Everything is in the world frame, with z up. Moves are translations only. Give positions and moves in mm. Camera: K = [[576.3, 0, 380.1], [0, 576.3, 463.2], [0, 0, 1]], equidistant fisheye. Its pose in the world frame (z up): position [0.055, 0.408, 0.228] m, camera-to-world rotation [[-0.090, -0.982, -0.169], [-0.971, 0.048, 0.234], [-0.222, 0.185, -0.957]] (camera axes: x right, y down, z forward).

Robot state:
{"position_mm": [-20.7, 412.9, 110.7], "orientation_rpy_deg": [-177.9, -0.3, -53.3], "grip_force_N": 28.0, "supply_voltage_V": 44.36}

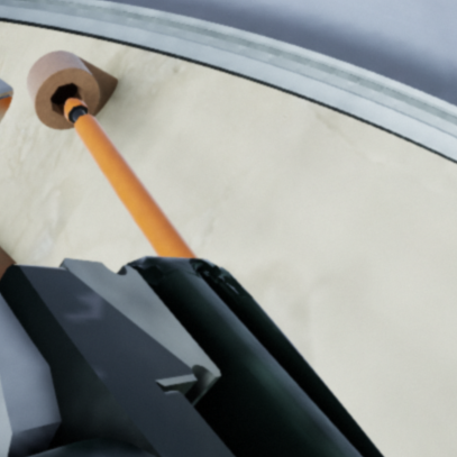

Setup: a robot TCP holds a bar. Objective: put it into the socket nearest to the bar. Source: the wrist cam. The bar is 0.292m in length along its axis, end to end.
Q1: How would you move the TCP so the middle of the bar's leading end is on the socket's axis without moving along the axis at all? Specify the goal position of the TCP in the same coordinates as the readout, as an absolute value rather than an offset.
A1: [-20.8, 413.1, 110.9]
